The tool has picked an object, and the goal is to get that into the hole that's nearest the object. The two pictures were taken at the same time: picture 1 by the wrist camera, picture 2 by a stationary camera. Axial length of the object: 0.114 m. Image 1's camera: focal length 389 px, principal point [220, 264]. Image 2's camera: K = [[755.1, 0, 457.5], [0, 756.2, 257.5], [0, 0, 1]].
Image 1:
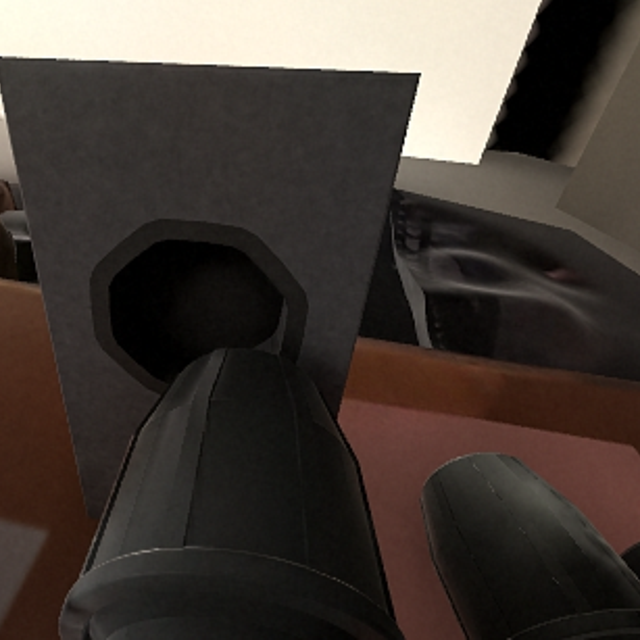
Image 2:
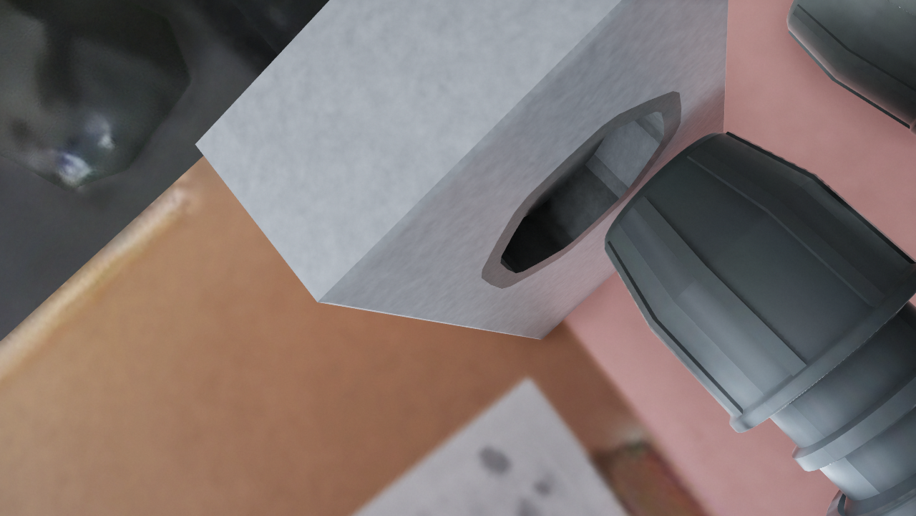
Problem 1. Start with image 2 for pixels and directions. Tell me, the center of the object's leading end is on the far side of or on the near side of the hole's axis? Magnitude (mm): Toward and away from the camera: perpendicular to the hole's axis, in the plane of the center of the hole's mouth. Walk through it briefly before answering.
Image 2: leading end at [660, 190], hole at [584, 197]
Image 1: leading end at [245, 401], hole at [195, 322]
Let g be the gap along the axis, d the offset away from image 2's camera, and s the offset downward in image 2
s ≈ -11.6 mm
In image 2 it looks 10.2 mm out along the axis: 0.96 g + 0.26 d + 0.01 s = 10.2
In image 1 it looks 14.7 mm out along the axis: 0.6 g + 0.77 d + 0.23 s = 14.7
Solving: g = 5.9 mm, d = 18.0 mm
So: far side, 18.0 mm
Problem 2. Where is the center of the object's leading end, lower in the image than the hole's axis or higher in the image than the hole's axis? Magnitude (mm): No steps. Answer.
higher, 11.6 mm
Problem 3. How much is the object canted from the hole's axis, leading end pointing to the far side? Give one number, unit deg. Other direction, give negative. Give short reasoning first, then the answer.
If it were straight, the object would be seen about 78° from end-on
It's seen about 79° from end-on
Its back end leans 79 - 78 = 1° to the far side, so its leading end points to the near side
So: -1
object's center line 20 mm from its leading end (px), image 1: [240, 481]
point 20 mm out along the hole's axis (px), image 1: [178, 384]
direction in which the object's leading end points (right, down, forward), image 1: [0.11, -0.46, 0.88]
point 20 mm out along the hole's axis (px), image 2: [657, 271]
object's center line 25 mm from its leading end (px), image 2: [749, 275]
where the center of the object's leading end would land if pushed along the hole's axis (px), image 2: [642, 172]
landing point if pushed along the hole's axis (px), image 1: [246, 384]
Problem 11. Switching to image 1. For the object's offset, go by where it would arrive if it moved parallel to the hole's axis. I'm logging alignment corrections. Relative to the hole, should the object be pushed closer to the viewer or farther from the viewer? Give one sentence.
It should be pushed closer to the viewer.
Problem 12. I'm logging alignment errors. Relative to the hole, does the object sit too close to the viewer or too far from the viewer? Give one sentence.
It sits too far from the viewer.
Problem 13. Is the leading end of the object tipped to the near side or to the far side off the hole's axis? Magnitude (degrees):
near side, 1 degree
